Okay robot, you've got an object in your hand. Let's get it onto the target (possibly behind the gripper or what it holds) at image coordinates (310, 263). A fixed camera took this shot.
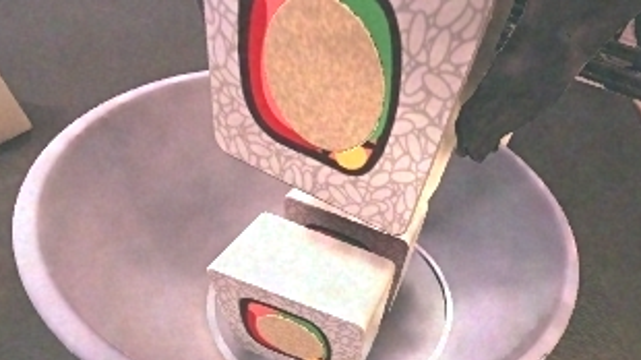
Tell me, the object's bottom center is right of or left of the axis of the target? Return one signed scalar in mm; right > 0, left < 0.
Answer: +7
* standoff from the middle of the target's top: 2 mm

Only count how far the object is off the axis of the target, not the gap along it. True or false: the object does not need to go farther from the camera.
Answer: True

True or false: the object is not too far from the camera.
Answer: False
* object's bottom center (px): (343, 219)
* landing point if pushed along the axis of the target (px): (342, 225)

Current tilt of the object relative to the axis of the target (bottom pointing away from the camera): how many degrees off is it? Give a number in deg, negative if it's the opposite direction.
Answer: -5

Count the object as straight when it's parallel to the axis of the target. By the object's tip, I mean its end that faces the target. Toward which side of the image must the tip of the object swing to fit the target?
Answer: Right

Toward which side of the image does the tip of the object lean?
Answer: Left
